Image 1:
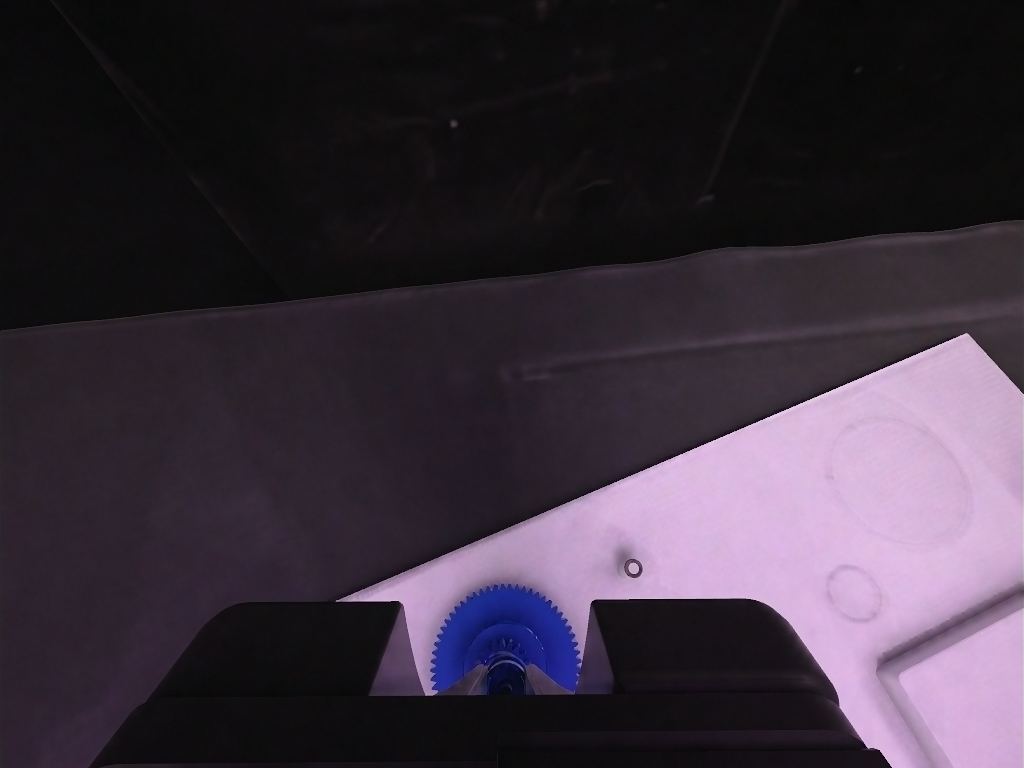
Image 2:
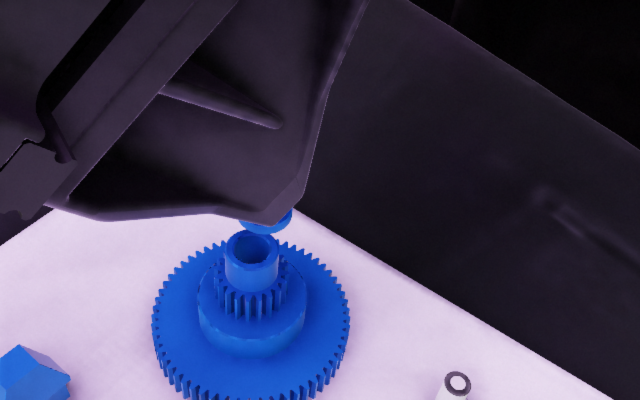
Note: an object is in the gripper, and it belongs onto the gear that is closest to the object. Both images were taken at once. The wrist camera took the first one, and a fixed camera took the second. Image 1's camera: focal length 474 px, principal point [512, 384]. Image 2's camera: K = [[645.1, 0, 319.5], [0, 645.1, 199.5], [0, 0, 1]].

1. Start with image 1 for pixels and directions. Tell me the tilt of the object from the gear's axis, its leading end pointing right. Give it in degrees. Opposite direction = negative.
-1.1

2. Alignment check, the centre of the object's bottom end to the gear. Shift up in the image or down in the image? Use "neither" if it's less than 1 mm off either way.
Down

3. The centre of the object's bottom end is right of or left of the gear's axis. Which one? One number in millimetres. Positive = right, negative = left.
2.6

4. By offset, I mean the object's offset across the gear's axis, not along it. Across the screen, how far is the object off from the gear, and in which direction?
2.6 mm to the right
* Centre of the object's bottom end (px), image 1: [506, 680]
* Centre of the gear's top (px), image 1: [501, 679]
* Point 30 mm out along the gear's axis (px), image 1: [496, 697]
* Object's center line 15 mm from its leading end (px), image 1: [506, 689]
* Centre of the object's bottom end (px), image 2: [264, 214]
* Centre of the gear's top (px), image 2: [252, 248]
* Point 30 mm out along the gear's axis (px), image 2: [252, 172]
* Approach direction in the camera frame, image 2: [-0.08, 0.68, 0.73]
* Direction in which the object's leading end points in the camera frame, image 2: [-0.09, 0.67, 0.74]
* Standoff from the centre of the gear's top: 15.8 mm
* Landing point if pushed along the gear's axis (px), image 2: [263, 251]
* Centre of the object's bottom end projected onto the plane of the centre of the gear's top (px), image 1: [508, 672]

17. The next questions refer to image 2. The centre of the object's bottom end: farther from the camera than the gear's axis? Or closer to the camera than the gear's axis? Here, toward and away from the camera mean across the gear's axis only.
Closer

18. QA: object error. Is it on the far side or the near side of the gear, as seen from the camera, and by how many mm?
Near side, 1.2 mm
